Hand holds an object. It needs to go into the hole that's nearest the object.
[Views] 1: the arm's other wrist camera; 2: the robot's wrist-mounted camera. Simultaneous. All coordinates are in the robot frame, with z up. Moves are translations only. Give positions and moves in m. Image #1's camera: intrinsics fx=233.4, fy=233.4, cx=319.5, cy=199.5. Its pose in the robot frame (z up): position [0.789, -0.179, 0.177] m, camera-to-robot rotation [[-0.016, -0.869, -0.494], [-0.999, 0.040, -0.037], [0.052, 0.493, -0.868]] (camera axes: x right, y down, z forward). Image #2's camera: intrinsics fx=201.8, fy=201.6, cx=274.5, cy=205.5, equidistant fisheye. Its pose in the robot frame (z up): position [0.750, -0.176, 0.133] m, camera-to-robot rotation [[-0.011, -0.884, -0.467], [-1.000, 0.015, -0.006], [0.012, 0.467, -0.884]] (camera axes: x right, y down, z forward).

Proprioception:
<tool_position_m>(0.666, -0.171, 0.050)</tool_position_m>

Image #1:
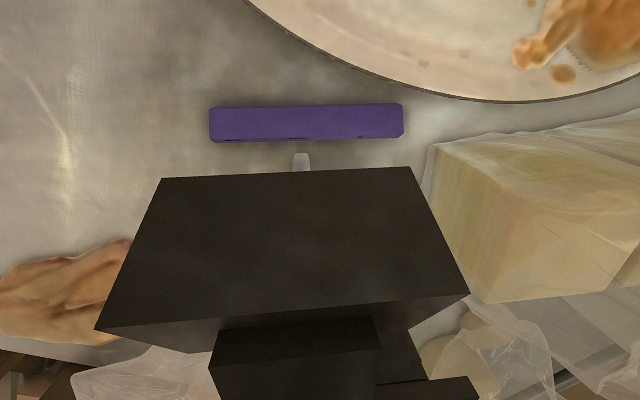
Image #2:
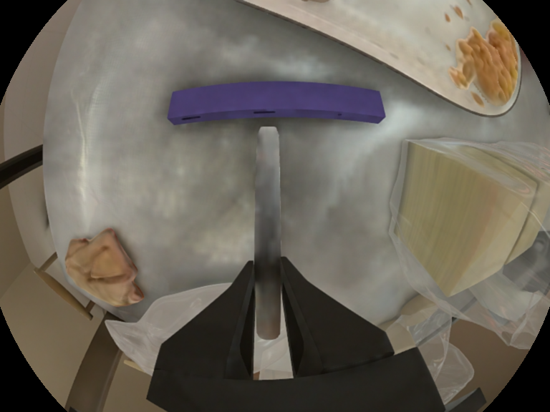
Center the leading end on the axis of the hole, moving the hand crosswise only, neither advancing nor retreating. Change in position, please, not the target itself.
(-0.002, 0.002, -0.003)
